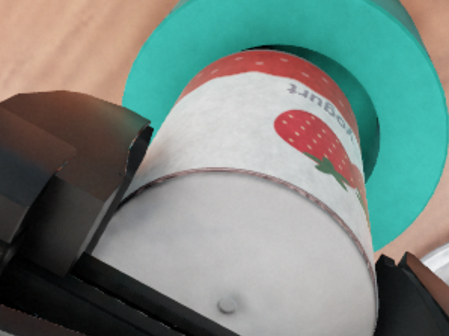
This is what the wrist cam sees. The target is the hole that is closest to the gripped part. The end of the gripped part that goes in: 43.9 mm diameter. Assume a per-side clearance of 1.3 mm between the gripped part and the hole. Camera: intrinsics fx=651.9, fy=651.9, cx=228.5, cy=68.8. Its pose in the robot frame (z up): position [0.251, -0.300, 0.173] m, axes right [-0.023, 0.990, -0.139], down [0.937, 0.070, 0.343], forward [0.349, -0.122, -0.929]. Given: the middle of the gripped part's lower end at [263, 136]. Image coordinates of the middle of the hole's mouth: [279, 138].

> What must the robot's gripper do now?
Shift the gripped part 3.7 mm right. Then push it straight in.
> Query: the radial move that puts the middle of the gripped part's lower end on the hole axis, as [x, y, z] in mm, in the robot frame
[0.4, 3.6, 0.0]
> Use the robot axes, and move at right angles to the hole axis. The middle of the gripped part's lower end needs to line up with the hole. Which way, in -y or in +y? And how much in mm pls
+y, 3.6 mm
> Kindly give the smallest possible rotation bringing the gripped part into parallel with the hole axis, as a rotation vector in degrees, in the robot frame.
[0, 1, 0]
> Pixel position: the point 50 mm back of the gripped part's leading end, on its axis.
[235, 265]
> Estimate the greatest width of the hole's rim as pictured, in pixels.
198 px
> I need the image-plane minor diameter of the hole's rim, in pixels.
177 px
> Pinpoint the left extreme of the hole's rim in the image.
[183, 120]
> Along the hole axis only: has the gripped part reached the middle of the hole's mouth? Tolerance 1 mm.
yes
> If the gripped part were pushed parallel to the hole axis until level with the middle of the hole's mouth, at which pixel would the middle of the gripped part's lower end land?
[264, 135]
